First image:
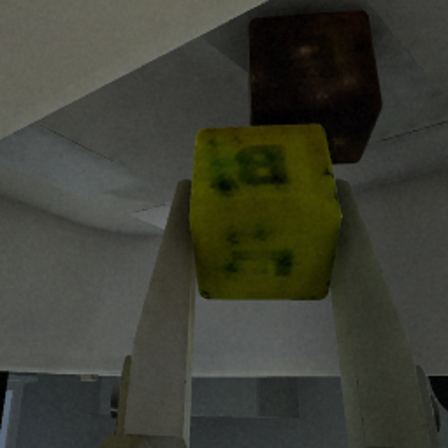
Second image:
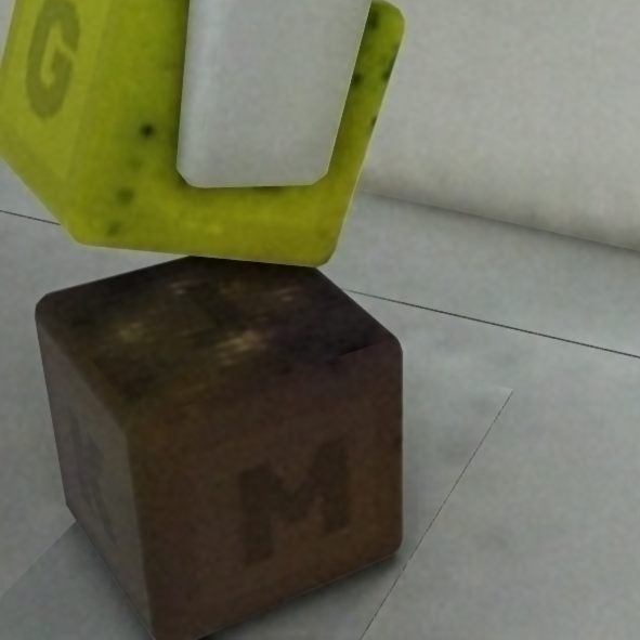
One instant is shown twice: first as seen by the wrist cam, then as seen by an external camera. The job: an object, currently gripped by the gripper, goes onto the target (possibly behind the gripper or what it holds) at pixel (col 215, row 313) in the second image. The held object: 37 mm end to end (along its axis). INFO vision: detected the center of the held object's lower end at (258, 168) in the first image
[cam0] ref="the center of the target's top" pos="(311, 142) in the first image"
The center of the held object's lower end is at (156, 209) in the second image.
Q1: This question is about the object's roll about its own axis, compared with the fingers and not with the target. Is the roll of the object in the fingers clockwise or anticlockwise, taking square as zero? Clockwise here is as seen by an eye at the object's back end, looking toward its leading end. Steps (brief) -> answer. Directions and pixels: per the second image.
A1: Across its leading end, its midline runs from (21, 193) to (273, 223)
Square in the fingers, that would run from (20, 192) to (274, 224)
So it's rolled about 2° anticlockwise
=> anticlockwise
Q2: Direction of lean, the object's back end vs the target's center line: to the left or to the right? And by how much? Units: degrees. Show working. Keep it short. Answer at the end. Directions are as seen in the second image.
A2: Leading end at (156, 209)
10 mm back along its center line: (175, 139)
If it were straight, that would be at (148, 140)
The difference has a component of 26.5 px to the right
At about 7.93 px/mm, that's 26.5 / 7.93 = 3.3 mm
Its back end leans asin(3.3 / 10) = 19° that way, so its leading end points to the left
=> 19° right
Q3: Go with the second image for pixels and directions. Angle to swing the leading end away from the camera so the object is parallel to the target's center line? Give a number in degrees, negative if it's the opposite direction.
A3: +8
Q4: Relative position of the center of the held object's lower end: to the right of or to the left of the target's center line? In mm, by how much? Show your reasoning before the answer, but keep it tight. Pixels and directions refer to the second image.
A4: Leading end at (156, 209), target at (215, 313)
Gap along the axis ≈ 8.0 mm
Pushed straight on, it lands at (161, 261)
Its miss has a component of 47.9 px to the left
Scale that way ≈ 7.8 px/mm
Offset = 47.9 / 7.8 = 6.1 mm
=> 6.1 mm left
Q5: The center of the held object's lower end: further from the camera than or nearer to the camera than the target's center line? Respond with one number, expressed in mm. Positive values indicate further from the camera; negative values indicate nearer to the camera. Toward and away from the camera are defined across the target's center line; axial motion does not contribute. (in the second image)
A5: +15.2
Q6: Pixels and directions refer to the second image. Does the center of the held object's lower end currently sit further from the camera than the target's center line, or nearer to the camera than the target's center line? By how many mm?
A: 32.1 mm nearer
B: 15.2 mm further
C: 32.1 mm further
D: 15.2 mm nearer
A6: B
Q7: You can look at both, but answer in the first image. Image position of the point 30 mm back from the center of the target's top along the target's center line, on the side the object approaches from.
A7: (319, 235)
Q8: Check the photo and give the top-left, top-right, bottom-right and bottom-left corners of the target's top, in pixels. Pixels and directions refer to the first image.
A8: (254, 115), (383, 109), (359, 165), (253, 169)
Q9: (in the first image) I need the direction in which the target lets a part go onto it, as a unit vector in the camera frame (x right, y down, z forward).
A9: [0.02, -0.91, 0.41]
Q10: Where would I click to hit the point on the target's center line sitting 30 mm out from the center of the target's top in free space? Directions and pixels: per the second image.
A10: (195, 94)
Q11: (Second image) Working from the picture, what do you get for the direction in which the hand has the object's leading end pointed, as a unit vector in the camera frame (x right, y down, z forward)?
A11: [-0.33, 0.90, 0.27]
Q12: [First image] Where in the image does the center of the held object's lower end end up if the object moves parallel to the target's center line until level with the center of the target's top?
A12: (257, 145)
